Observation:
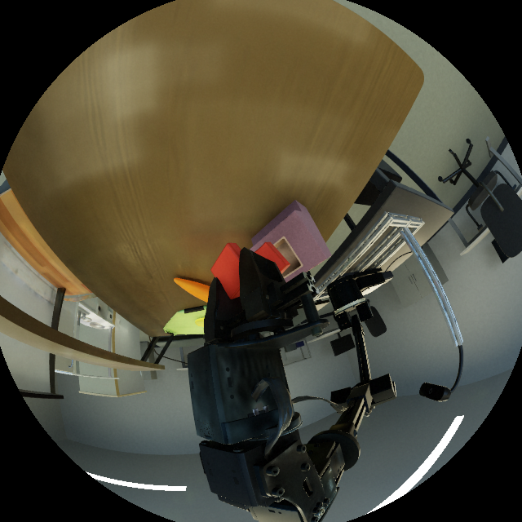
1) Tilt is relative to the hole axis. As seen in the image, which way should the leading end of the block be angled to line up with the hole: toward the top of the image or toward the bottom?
top

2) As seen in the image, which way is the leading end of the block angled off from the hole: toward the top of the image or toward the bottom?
bottom

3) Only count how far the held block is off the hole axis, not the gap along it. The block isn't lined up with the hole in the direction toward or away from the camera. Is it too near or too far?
Too near

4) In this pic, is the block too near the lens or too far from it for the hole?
Too near

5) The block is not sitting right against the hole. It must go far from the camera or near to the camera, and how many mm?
Far from the camera, by 3.7 mm.

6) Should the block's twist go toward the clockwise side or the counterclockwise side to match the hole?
clockwise

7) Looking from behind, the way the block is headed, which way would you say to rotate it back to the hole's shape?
Clockwise.

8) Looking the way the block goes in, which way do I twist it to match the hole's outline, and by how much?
Clockwise, 12°
